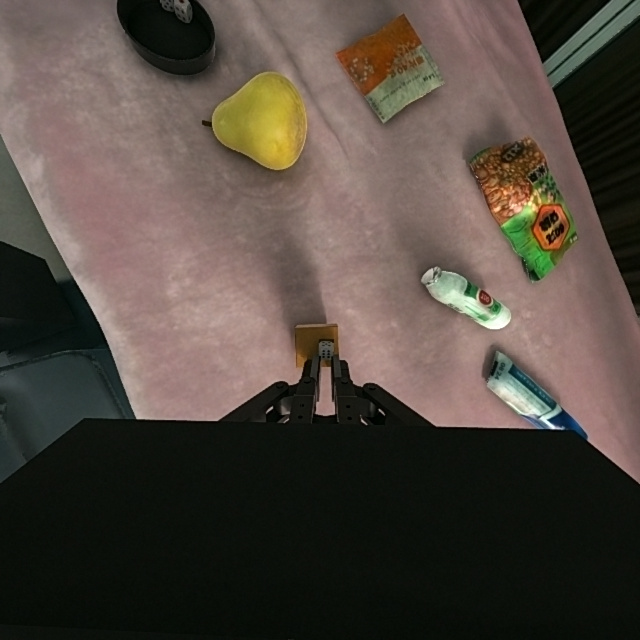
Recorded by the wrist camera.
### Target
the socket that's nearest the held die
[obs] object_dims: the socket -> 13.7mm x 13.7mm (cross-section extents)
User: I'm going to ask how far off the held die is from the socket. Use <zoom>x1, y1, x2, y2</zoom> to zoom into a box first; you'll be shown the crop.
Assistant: <zoom>260, 290, 360, 390</zoom>
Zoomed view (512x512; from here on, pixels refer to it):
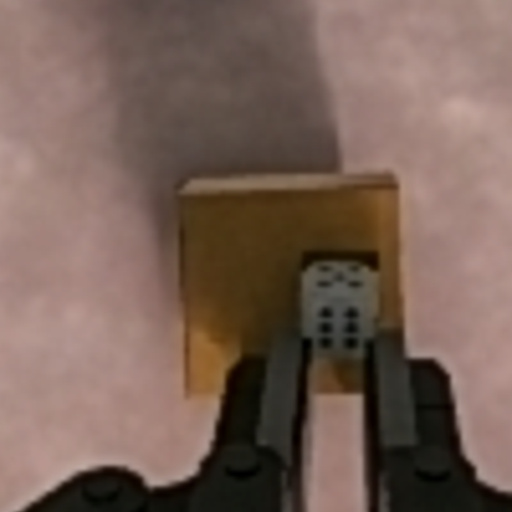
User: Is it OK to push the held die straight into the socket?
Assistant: No. Tilt the held die's back end 16 degrees up in the image, pivoting on its leading end. Turn it 3 degrees counterclockwise, as seen from its back end. Then slide it straight in.
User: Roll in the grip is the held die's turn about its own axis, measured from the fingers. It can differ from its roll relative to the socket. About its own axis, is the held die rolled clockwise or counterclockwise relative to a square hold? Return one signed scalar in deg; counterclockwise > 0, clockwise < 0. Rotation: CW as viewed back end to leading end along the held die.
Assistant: -1
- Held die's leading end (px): x=339, y=293
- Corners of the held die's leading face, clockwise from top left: x=304, y=259, x=377, y=261, x=375, y=326, x=303, y=324
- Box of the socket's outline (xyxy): [299, 248, 380, 328]
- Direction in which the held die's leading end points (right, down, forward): [0.04, -0.35, 0.94]
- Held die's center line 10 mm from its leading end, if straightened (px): x=340, y=305
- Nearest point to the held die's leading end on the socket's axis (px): x=340, y=292
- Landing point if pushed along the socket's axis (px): x=339, y=289
